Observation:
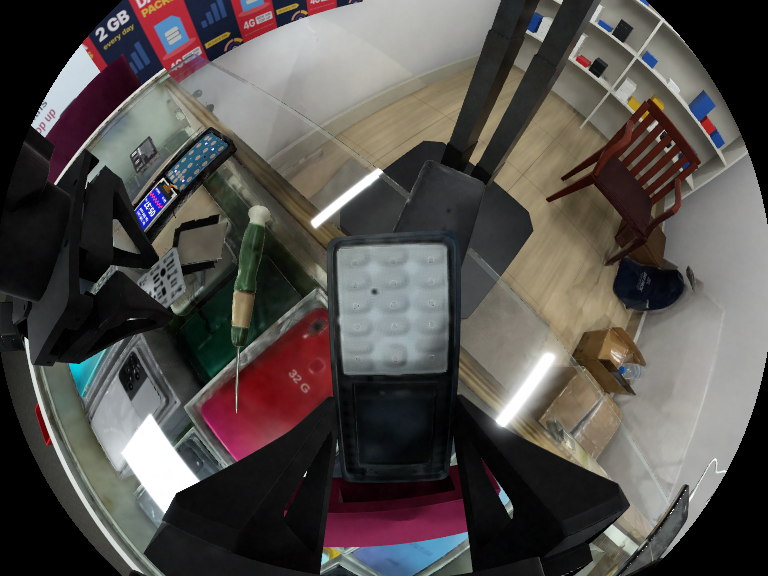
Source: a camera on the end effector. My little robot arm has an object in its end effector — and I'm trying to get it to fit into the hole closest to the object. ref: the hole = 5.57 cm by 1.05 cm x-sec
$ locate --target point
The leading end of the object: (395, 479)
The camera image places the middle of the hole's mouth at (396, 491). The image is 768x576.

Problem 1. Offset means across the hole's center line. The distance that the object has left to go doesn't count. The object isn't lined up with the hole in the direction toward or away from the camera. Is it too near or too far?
Too far

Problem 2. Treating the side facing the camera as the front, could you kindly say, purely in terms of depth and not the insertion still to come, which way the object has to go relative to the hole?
Toward the front

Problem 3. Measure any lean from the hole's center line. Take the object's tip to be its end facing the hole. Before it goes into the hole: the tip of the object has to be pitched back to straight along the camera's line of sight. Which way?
Away from the lens

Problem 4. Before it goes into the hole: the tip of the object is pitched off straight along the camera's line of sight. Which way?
Toward the lens

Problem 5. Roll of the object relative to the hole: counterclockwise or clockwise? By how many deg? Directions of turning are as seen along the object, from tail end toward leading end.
clockwise, 6 degrees

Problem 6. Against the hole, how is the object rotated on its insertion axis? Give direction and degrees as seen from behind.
Clockwise 6°

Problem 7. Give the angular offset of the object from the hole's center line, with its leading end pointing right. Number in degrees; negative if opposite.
-1

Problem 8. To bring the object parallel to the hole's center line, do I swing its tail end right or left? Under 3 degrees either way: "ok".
ok

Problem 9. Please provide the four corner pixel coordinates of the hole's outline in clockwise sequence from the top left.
(339, 486), (450, 475), (455, 489), (338, 502)

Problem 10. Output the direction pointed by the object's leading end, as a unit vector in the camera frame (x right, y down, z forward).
[0.03, 1.00, 0.06]

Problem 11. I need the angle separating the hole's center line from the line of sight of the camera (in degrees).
37 degrees

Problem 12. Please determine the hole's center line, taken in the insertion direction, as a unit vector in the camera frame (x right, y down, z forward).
[0.05, 0.99, 0.16]

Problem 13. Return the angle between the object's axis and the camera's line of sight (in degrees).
45 degrees

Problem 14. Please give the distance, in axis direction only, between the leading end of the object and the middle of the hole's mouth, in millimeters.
5.0 mm

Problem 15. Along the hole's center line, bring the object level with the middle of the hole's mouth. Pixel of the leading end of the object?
(395, 485)

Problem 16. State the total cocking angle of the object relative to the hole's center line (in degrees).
6 degrees
